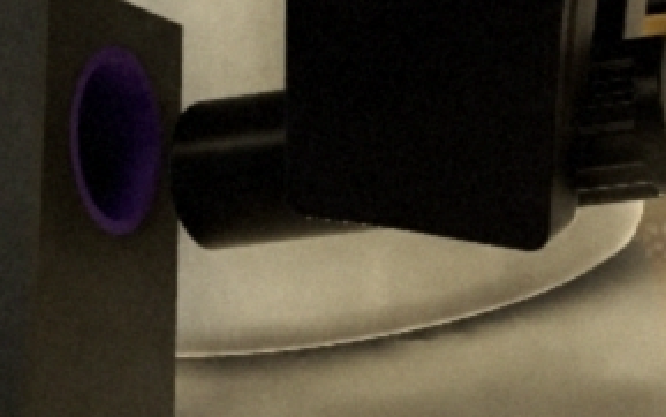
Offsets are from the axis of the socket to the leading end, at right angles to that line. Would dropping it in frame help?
No
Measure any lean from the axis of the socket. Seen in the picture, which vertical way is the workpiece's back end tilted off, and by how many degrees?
Up, 3°
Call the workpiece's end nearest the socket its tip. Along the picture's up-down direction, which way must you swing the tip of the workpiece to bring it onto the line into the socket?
Upward
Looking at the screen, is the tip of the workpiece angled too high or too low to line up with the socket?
Too low
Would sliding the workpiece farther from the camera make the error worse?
Yes
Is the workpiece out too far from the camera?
Yes
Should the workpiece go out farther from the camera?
No
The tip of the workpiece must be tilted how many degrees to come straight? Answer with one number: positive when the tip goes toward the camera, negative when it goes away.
+4°
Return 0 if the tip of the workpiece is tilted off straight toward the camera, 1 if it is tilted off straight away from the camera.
1
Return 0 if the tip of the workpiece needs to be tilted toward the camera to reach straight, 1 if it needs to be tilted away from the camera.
0
